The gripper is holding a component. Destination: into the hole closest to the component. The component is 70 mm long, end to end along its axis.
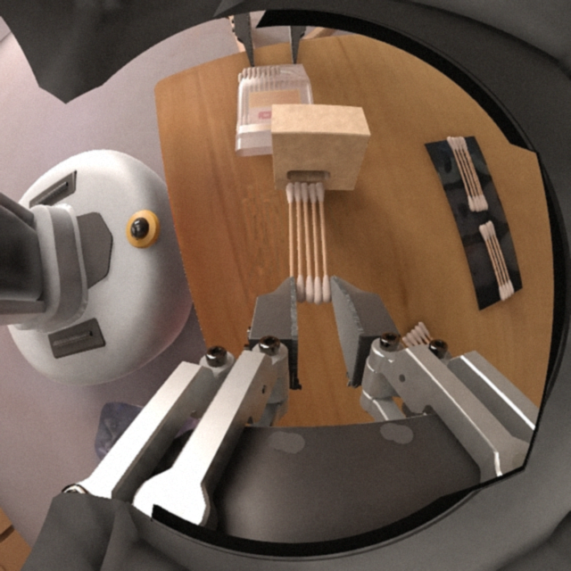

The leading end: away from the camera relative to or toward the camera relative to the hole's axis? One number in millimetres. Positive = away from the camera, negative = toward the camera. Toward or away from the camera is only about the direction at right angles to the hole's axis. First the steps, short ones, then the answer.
Leading end at [305, 182], hole at [308, 175]
Gap along the axis ≈ 1.0 mm
Pushed straight in, it lands at [305, 181]
Its miss has a component of 5.6 px away from the camera
Scale that way ≈ 1.12 px/mm
Offset = 5.6 / 1.12 = 5.0 mm
Answer: +5.0
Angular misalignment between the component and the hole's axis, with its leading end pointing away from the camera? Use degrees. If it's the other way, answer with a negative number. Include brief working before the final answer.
Leading end at [305, 182]
50 mm back along its center line: [309, 264]
If it were straight, that would be at [310, 264]
The difference has a component of 0.6 px away from the camera
At about 0.78 px/mm, that's 0.6 / 0.78 = 0.8 mm
Its rear end leans asin(0.8 / 50) = 1° that way, so its leading end points toward the camera
Answer: -1
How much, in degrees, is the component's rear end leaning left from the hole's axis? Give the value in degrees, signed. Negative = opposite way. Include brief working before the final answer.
Leading end at [305, 182]
50 mm back along its center line: [309, 264]
If it were straight, that would be at [310, 264]
The difference has a component of 1.0 px left
At about 2.06 px/mm, that's 1.0 / 2.06 = 0.5 mm
Its rear end leans asin(0.5 / 50) = 1° that way, so its leading end points right
Answer: +1
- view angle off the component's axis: 52°
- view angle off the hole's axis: 49°
